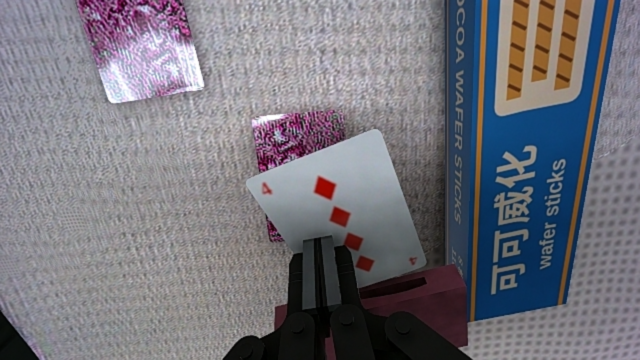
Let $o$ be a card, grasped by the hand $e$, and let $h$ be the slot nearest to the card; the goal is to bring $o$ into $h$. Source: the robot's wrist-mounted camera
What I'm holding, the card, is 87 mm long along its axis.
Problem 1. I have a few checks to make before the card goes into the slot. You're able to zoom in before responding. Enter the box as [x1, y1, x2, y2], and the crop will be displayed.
[230, 90, 500, 360]
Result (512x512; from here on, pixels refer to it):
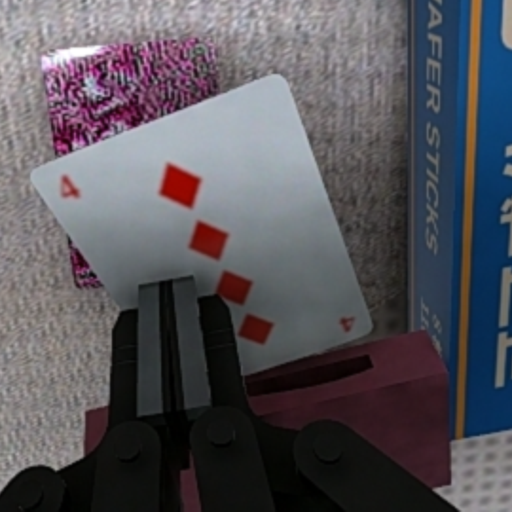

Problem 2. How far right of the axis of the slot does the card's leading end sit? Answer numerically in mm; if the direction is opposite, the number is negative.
5.3

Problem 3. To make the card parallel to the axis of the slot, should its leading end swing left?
yes

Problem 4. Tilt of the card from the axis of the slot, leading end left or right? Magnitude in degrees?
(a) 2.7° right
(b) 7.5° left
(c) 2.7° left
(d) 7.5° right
d
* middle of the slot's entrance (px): [263, 388]
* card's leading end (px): [276, 364]
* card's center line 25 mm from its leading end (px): [247, 309]
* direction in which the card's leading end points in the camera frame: [0.39, 0.73, 0.56]
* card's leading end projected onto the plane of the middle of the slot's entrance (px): [279, 376]
